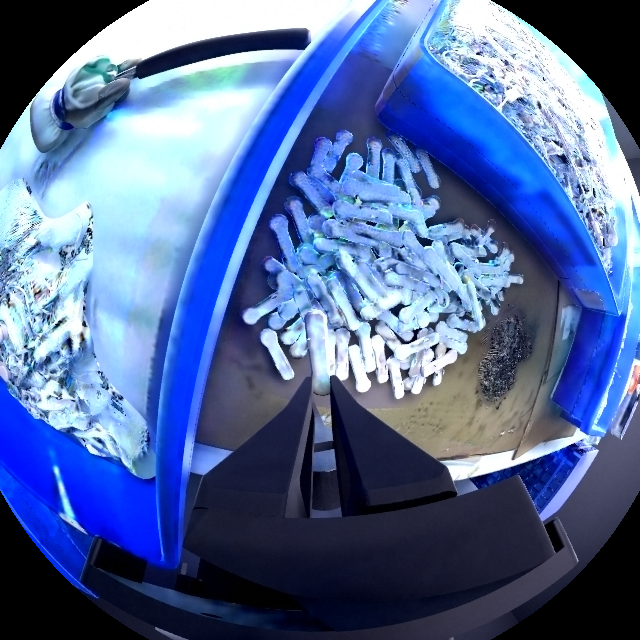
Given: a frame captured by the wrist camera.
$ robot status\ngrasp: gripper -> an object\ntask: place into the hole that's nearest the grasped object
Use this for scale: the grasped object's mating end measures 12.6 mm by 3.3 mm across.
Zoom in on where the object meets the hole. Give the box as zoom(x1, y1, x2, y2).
zoom(240, 310, 440, 510)
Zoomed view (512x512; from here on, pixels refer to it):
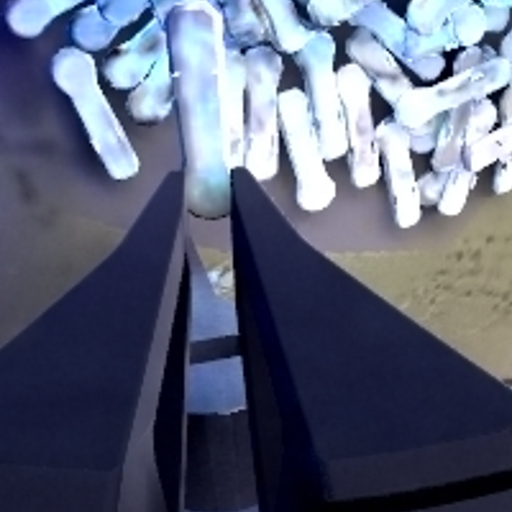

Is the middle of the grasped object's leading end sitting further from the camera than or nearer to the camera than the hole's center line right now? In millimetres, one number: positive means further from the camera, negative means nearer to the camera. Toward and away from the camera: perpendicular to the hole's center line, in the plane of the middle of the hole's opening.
+0.5

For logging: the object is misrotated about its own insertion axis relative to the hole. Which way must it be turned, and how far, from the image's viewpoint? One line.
counterclockwise 16 degrees

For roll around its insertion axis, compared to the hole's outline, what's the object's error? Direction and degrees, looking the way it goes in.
Clockwise 16°

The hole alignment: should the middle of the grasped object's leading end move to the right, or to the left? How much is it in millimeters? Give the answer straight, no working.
left, 4.1 mm

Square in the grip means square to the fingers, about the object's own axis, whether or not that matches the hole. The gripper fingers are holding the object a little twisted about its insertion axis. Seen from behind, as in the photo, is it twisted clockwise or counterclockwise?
Clockwise

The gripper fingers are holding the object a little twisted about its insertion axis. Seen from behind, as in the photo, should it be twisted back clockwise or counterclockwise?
Counterclockwise

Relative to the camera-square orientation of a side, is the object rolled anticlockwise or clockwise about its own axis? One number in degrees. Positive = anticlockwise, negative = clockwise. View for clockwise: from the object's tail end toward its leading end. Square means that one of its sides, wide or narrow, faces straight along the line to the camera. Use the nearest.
-9

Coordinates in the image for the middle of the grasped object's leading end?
(212, 218)

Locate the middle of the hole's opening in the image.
(206, 350)

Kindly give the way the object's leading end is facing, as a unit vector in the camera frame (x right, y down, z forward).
[0.10, 0.98, 0.20]

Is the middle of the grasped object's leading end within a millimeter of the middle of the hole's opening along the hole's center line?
no

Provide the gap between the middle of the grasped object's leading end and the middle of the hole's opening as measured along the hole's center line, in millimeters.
32.1 mm

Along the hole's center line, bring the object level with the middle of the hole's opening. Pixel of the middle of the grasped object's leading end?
(225, 347)

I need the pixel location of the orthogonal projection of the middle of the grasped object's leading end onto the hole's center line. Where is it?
(191, 222)
